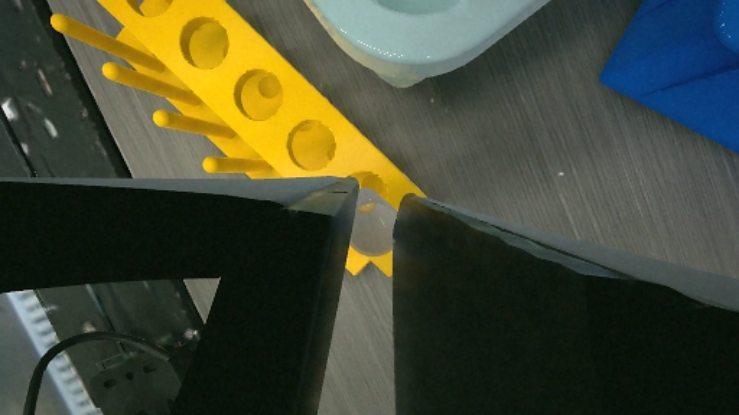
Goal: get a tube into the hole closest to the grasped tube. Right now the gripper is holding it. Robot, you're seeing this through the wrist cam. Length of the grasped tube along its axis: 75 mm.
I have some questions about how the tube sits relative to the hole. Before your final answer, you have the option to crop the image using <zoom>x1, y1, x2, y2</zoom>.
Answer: <zoom>270, 110, 420, 260</zoom>
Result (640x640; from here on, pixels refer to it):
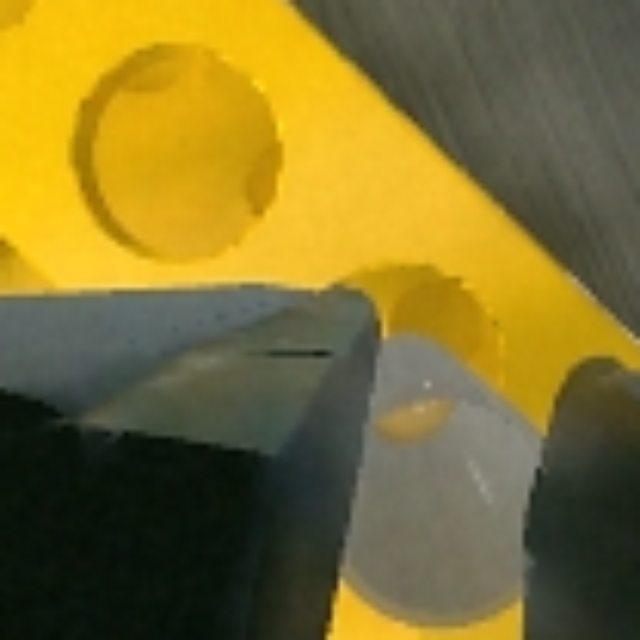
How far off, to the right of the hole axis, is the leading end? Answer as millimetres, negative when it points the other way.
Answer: +0.9
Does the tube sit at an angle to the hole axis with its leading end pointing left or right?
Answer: left
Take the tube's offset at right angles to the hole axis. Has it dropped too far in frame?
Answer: Yes
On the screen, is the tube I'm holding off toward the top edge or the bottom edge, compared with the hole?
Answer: bottom
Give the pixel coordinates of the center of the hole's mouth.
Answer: (399, 368)
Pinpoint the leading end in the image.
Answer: (406, 388)
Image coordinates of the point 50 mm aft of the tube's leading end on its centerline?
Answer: (423, 446)
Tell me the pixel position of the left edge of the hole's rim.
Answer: (295, 368)
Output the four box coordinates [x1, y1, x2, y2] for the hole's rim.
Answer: [296, 264, 503, 470]
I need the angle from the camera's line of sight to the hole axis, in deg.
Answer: 7°
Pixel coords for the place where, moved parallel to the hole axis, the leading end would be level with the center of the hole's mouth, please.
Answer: (408, 385)
